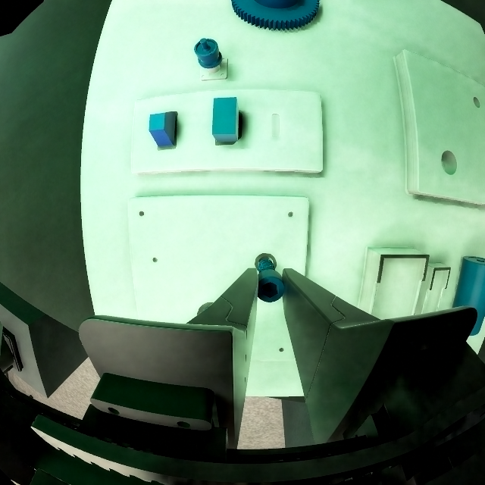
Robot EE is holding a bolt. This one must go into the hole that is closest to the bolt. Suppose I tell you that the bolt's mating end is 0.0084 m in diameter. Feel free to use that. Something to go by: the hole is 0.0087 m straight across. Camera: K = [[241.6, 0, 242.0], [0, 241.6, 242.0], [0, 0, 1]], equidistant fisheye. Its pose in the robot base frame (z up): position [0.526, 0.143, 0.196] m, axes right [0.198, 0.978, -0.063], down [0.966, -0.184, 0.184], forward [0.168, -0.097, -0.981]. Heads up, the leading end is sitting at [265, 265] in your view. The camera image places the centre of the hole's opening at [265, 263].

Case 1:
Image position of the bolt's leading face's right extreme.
[273, 264]
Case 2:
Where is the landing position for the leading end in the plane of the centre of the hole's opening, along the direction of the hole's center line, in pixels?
[265, 260]
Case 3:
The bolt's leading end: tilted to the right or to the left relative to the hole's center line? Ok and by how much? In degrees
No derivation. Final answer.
left, 1 degree
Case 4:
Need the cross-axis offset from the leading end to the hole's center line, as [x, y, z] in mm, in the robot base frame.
[2.2, -0.1, 0.0]
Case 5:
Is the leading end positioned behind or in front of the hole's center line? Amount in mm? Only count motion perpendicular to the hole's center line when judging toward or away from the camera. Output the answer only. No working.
in front, 2 mm
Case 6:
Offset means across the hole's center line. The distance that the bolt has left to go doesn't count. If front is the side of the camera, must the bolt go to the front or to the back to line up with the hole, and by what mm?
To the back, 2 mm.
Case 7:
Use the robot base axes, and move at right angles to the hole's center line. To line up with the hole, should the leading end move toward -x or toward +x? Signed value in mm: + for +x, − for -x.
2
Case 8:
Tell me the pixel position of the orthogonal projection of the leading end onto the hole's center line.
[266, 269]
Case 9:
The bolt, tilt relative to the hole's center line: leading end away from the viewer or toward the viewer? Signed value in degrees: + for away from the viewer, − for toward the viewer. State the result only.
-6
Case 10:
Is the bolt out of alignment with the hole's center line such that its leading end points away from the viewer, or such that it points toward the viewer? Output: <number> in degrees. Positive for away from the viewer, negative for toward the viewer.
-6
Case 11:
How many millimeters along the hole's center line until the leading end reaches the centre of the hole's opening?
12 mm
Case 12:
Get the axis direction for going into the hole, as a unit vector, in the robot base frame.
[0.00, 0.00, -1.00]
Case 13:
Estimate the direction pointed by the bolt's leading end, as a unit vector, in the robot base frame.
[-0.11, -0.01, -0.99]
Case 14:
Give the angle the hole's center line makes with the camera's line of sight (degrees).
16 degrees
